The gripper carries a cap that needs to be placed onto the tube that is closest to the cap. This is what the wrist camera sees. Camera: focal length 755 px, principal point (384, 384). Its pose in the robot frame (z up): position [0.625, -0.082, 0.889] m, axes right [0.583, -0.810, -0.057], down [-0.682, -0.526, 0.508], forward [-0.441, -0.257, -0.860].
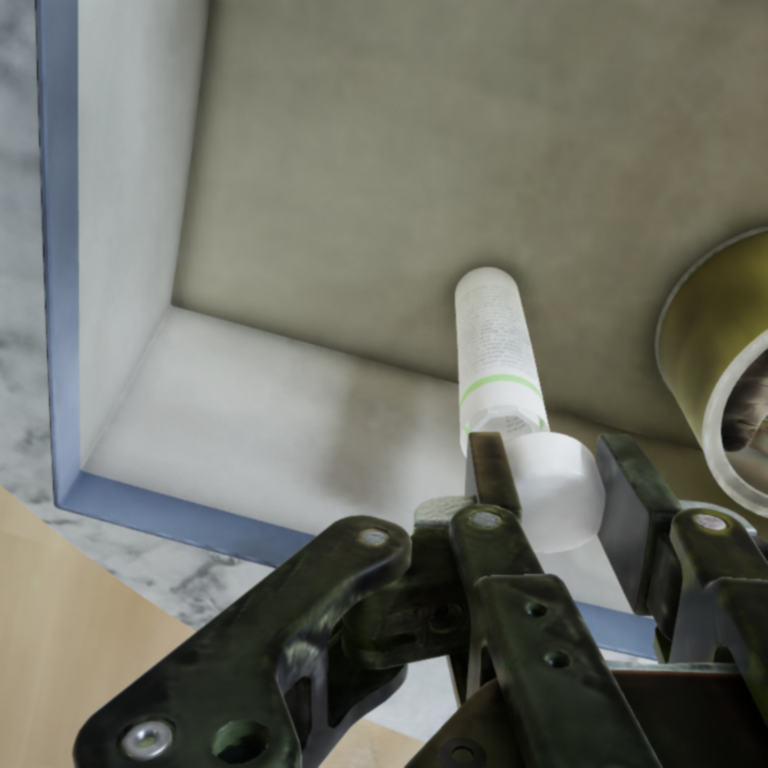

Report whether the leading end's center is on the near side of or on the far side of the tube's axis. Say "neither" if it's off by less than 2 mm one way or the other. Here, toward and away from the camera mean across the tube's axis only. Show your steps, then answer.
Leading end at (542, 474), tube at (505, 440)
Gap along the axis ≈ 26.7 mm
Pushed straight on, it lands at (529, 411)
Its miss has a component of 25.0 px to the near side
Scale that way ≈ 3.17 px/mm
Offset = 25.0 / 3.17 = 7.9 mm
Answer: Near side
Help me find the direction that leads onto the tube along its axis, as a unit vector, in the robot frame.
[0.00, 0.00, -1.00]
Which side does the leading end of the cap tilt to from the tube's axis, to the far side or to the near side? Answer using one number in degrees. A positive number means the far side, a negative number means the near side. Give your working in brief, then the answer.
If it were straight, the cap would be seen about 38° from end-on
It's seen about 37° from end-on
Its back end leans 38 - 37 = 1° to the near side, so its leading end points to the far side
Answer: 1
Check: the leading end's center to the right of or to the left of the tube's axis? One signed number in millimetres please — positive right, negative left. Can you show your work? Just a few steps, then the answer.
Leading end at (542, 474), tube at (505, 440)
Gap along the axis ≈ 26.7 mm
Pushed straight on, it lands at (529, 411)
Its miss has a component of 28.8 px right
Scale that way ≈ 3.87 px/mm
Offset = 28.8 / 3.87 = 7.4 mm
Answer: 7.4
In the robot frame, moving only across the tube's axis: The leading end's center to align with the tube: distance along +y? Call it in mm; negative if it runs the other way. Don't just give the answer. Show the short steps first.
Move right ≈ -7.4 mm, along [0.75, -0.66, 0.00]
Move to the far side ≈ 7.9 mm, along [-0.66, -0.75, 0.00]
y: -7.4 × -0.66 + 7.9 × -0.75 = -1.0 mm
Answer: -1.0
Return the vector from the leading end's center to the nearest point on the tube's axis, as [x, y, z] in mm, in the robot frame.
[-10.8, -1.0, 0.0]
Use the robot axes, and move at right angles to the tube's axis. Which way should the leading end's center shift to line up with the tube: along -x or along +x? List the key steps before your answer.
Move right ≈ -7.4 mm, along [0.75, -0.66, 0.00]
Move to the far side ≈ 7.9 mm, along [-0.66, -0.75, 0.00]
x: -7.4 × 0.75 + 7.9 × -0.66 = -10.8 mm
Answer: -x
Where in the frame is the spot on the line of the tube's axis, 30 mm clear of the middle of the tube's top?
(515, 515)
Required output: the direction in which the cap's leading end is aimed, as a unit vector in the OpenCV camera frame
[0.05, -0.49, 0.87]
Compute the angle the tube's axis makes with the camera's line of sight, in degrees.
35°
